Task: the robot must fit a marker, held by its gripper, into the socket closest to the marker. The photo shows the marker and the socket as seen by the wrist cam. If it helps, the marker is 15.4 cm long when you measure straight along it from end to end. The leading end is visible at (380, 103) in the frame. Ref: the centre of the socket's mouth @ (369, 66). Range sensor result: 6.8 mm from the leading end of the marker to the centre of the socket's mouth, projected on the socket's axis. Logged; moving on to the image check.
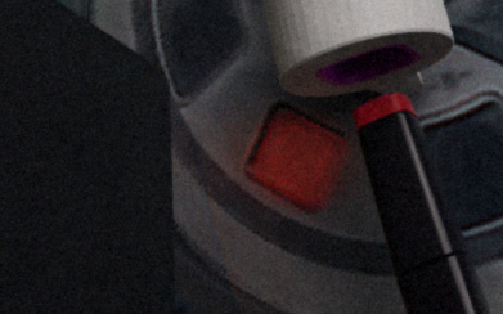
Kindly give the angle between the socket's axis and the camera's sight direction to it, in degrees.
74.0°
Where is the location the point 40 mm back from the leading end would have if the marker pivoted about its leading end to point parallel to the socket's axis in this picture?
(426, 286)
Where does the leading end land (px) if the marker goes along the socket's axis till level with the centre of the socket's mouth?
(373, 75)
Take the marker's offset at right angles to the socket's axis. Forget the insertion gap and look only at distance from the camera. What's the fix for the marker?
Move it toward the camera.
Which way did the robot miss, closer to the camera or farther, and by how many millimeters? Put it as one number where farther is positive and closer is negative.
+8.5 mm
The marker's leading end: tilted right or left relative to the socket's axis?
left
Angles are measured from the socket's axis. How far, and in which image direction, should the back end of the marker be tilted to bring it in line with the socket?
3.8° to the left
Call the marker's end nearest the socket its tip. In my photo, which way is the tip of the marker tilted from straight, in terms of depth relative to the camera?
Away from the camera
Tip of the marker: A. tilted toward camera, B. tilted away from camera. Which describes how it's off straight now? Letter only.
B
